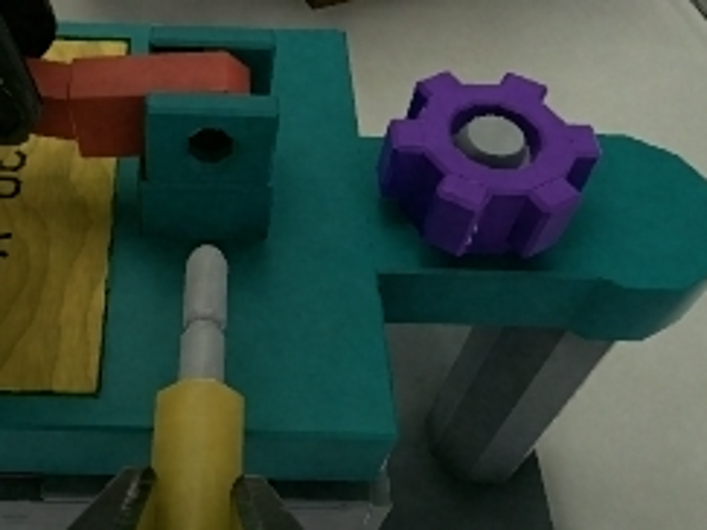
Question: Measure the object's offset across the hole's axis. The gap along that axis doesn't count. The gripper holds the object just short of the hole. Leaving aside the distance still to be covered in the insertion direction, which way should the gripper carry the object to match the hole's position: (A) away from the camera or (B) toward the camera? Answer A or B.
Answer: B
